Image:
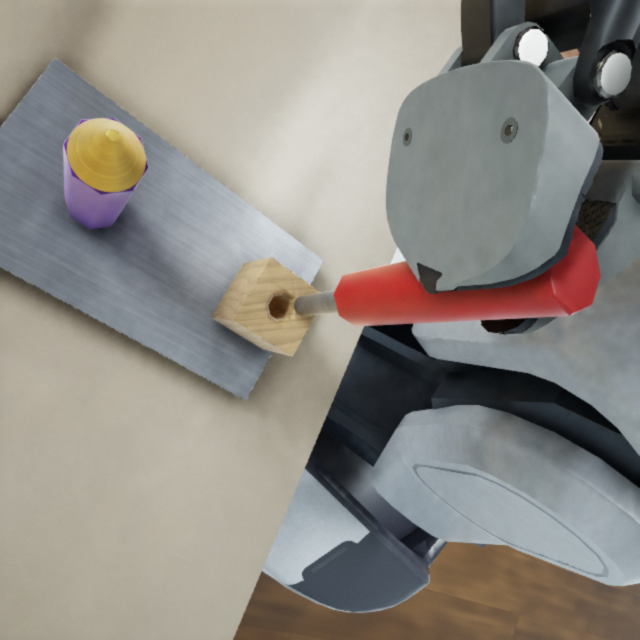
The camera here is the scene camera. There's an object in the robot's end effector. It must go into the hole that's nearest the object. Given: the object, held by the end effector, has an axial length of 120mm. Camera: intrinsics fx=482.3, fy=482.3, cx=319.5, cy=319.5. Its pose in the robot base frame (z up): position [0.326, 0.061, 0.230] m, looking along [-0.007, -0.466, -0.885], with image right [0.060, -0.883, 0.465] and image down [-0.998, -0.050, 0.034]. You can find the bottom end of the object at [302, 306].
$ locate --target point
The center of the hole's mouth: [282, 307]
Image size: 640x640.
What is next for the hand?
Tilt the object's tail end 4° toward the bottom of the picture and 2° nearer to the camera, pivoting on its leading end. Shift the object 0.8 mm toward the bottom of the picture and 8.9 mm nearer to the camera. Then slide it straight in.
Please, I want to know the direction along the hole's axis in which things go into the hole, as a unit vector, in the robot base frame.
[0.00, 0.00, -1.00]
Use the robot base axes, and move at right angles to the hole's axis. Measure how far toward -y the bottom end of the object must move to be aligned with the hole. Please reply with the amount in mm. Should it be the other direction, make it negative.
-8.9
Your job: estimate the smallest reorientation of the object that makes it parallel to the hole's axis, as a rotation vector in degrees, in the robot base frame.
[-2, -4, 0]
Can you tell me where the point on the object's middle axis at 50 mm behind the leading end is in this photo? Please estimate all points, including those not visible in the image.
[372, 296]
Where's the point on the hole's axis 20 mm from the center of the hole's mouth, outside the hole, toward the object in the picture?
[303, 308]
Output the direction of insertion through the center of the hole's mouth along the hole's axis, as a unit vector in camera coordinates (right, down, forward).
[-0.47, -0.03, 0.88]
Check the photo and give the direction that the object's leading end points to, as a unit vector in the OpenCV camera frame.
[-0.50, 0.04, 0.87]
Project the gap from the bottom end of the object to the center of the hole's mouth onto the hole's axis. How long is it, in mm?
0.6 mm
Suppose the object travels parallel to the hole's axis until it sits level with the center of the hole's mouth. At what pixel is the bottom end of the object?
[301, 306]
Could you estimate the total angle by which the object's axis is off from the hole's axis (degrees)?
5°
